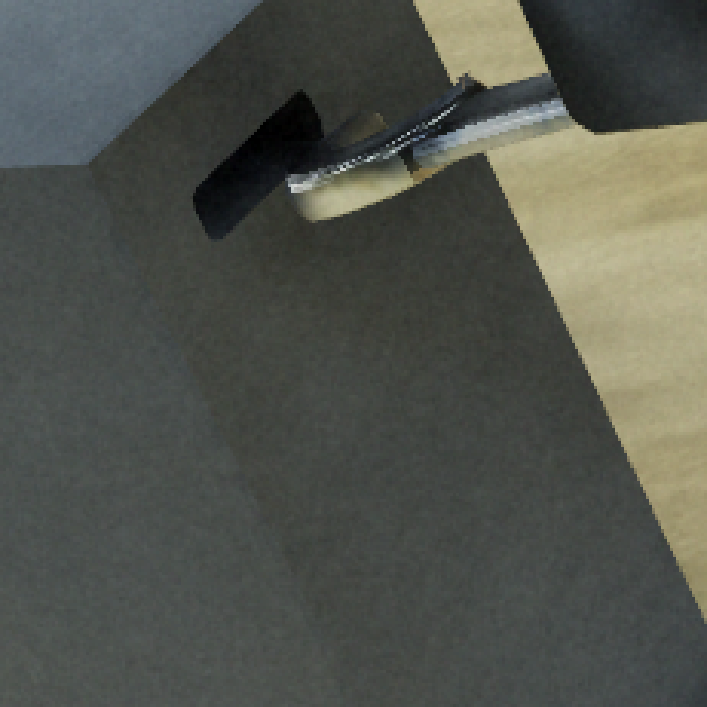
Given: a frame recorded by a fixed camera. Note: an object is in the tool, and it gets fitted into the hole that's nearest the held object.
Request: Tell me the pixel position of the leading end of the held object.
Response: [320, 166]
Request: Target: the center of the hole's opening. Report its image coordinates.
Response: [258, 165]
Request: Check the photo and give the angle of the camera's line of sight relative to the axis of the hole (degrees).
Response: 44.9°
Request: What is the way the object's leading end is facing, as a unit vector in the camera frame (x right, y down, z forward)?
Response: [-0.60, 0.12, 0.79]
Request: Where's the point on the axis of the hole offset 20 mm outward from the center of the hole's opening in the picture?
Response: [512, 157]
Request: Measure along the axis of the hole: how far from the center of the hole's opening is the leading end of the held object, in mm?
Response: 5.0 mm
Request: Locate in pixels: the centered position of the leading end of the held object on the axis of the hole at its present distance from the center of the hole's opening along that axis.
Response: [320, 163]
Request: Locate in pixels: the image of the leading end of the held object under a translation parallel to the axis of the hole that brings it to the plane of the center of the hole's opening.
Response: [258, 168]
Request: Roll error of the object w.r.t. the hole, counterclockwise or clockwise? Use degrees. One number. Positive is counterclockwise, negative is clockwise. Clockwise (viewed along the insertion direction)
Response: -3.3
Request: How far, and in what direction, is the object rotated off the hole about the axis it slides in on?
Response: 3.3 degrees clockwise
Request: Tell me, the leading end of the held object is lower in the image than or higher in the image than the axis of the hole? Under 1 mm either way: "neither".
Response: neither
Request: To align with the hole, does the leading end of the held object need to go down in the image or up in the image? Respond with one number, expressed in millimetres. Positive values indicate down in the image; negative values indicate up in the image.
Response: -0.1
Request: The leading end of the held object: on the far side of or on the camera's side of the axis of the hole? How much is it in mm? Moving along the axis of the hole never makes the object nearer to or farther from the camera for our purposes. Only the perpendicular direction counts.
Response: 0.0 mm
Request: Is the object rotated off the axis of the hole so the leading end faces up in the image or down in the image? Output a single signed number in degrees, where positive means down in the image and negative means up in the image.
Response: 8.1
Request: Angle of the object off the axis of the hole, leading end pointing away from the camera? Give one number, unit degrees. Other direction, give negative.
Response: 7.8
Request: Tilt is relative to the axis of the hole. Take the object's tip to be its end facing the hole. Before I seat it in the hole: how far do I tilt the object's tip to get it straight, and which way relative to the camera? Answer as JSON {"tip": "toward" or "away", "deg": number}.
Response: {"tip": "toward", "deg": 7.8}
